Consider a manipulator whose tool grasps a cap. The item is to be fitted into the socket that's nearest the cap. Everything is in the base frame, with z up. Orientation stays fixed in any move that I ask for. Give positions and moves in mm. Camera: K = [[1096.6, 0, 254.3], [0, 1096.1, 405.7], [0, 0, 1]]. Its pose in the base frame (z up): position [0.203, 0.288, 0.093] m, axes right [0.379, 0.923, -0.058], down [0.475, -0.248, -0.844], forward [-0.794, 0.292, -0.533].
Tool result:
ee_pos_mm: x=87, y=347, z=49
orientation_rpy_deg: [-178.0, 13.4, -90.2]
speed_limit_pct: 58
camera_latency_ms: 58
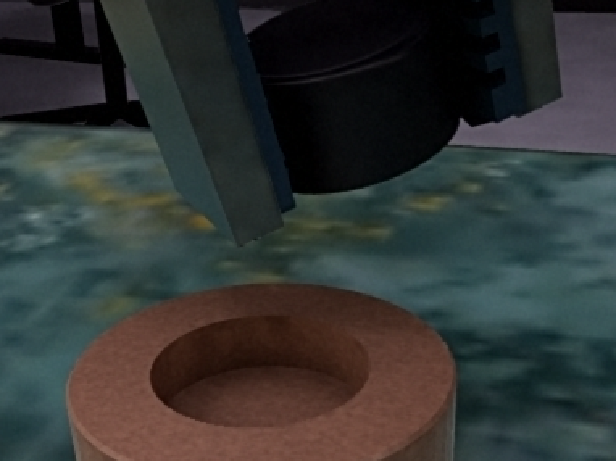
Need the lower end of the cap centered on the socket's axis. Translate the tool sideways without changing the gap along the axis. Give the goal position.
x=88, y=332, z=49

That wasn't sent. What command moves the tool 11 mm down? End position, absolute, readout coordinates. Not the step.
x=87, y=347, z=38
